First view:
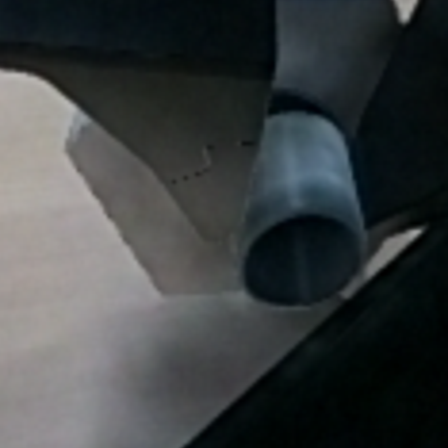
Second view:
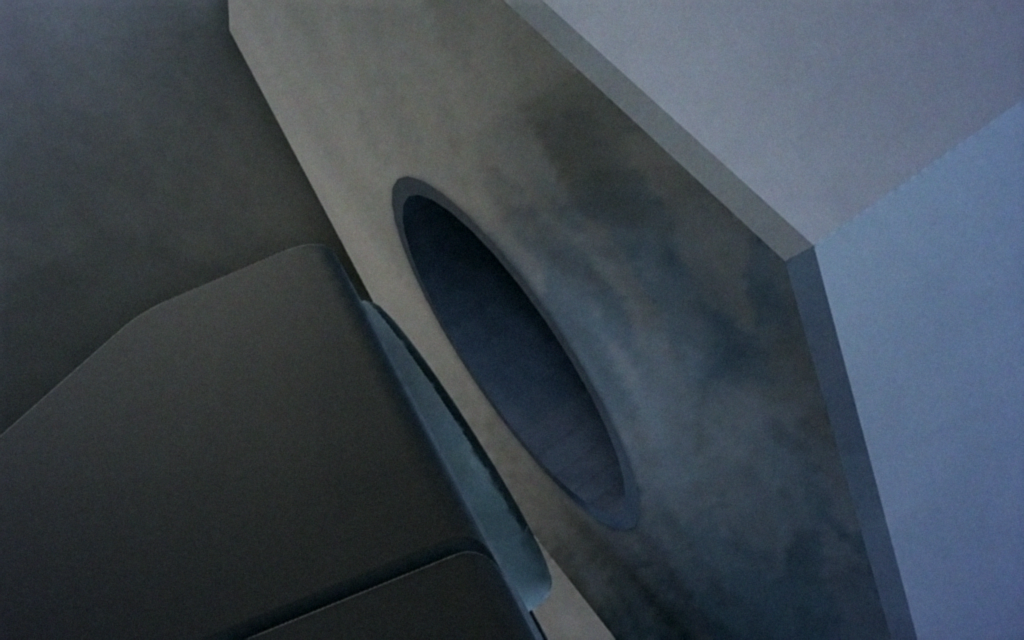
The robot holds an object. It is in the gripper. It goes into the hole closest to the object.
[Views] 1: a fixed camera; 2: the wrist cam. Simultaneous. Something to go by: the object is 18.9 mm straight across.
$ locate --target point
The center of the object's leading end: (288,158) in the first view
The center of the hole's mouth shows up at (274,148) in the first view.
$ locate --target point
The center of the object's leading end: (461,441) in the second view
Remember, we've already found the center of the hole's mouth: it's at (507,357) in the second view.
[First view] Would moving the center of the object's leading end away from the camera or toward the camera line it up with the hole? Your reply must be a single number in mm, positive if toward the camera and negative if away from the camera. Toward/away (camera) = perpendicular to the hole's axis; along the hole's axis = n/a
-1.0
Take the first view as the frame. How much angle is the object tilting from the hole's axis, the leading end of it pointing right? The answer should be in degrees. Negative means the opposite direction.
0
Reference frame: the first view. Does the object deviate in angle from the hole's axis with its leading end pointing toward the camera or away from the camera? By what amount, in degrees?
5° toward
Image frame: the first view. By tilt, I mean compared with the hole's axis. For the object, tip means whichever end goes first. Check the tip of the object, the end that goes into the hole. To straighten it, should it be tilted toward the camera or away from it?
Away from it
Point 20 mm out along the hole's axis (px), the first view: (281,230)
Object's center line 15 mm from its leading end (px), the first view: (297,226)
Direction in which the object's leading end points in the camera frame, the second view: [0.83, -0.52, 0.18]
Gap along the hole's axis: 4.8 mm
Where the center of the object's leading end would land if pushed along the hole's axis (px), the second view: (532,394)
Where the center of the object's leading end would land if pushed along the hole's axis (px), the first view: (286,140)
